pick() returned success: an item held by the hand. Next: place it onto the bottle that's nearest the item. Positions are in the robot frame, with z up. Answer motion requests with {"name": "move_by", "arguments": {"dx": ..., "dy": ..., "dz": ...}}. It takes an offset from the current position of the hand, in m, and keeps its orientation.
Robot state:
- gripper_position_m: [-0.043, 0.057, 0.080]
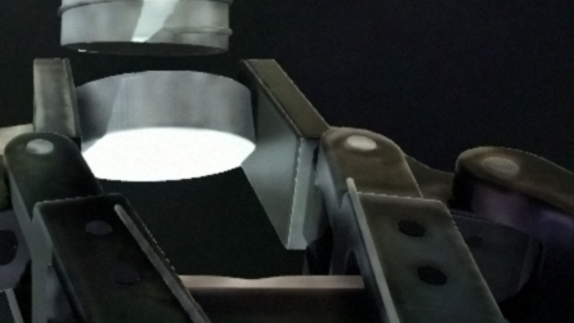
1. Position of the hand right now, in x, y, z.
[-0.043, 0.057, 0.080]

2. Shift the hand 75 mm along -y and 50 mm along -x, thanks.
{"name": "move_by", "arguments": {"dx": -0.050, "dy": -0.075, "dz": 0.000}}
